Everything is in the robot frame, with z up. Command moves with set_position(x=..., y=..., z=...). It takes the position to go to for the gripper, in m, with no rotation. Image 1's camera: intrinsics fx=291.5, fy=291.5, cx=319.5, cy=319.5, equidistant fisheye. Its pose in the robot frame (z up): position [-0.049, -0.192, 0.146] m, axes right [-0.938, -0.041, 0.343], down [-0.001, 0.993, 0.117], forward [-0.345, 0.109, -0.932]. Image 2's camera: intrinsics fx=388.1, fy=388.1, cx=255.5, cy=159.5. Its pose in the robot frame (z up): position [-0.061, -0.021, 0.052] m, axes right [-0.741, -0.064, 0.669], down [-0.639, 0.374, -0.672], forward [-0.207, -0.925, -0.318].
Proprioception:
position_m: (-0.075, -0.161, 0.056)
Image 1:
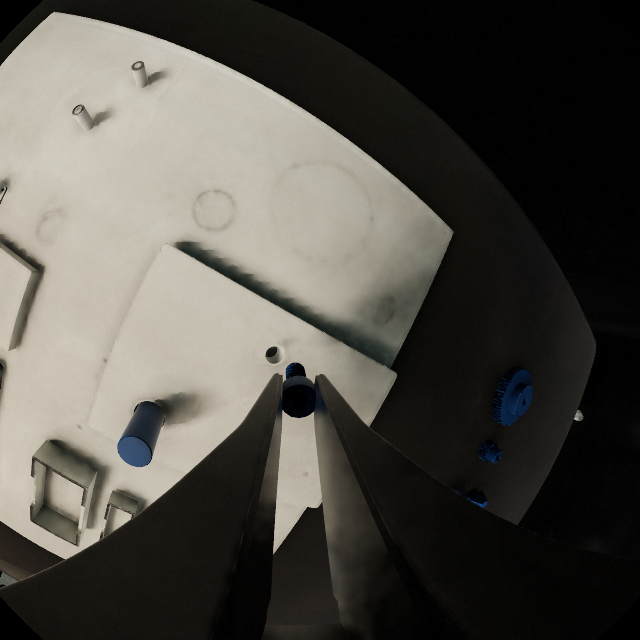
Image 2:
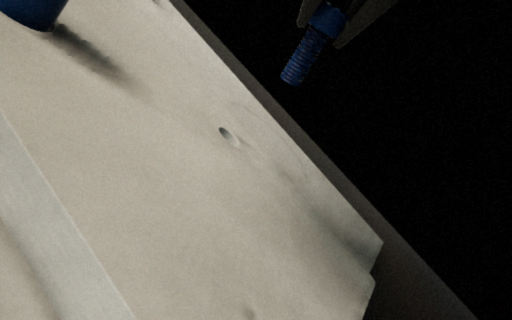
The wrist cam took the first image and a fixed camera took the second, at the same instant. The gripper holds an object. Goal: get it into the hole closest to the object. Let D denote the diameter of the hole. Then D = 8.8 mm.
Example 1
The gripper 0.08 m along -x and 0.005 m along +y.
set_position(x=-0.155, y=-0.156, z=0.056)
